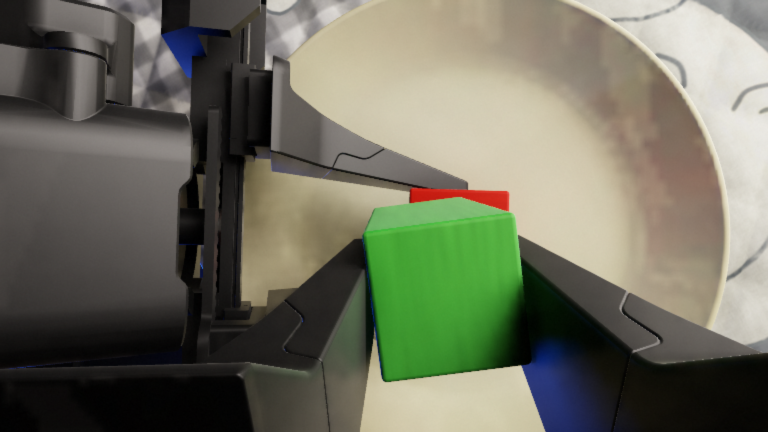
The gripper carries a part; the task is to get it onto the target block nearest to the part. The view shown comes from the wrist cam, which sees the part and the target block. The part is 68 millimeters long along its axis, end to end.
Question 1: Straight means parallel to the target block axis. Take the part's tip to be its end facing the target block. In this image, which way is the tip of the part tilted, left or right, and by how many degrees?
Left, 6 degrees
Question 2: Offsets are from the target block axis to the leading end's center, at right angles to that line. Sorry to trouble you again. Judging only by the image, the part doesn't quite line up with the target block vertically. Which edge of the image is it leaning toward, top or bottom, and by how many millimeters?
Bottom, 2.1 mm
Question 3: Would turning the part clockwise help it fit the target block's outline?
Yes.
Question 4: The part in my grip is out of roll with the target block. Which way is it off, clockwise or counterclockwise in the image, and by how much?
Counterclockwise, by 9°.
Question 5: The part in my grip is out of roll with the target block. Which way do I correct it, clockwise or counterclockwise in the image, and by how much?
Clockwise, by 9°.
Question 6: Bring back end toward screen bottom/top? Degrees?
Toward screen top, 5°
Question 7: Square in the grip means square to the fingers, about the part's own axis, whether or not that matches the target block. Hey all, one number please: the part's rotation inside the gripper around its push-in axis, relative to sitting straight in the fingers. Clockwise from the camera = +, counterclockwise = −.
-6°
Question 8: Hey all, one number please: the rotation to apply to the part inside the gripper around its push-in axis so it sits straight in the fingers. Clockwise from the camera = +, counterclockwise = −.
6°
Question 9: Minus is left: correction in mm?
10.9 mm
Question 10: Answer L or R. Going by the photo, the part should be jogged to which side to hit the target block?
R
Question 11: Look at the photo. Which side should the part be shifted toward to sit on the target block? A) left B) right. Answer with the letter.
B
